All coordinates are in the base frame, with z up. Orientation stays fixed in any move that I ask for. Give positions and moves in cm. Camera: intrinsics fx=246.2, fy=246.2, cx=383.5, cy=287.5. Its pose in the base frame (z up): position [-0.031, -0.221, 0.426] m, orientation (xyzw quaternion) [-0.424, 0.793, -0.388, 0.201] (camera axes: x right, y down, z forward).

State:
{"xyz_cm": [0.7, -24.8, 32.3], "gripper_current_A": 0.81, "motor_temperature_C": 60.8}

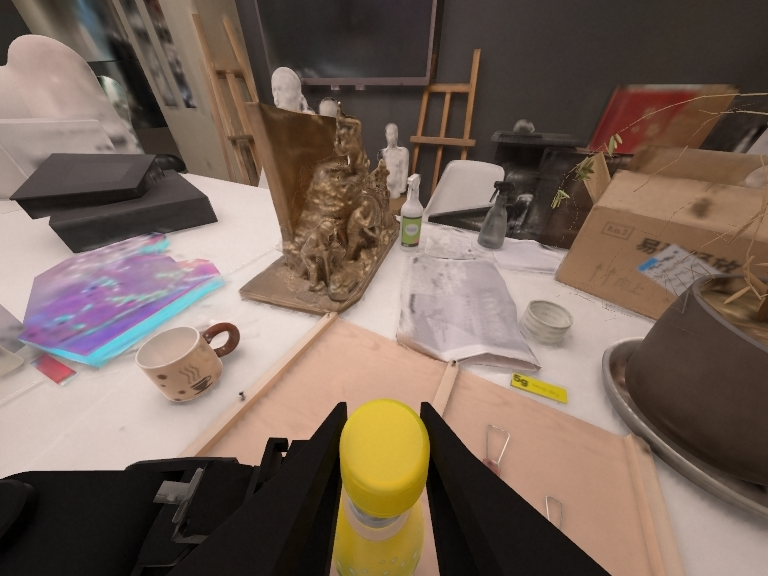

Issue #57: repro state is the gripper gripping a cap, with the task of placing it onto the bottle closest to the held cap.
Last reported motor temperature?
60.8 C
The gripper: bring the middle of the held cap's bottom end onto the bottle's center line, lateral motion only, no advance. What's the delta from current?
[0.1, 0.2, 0.0]
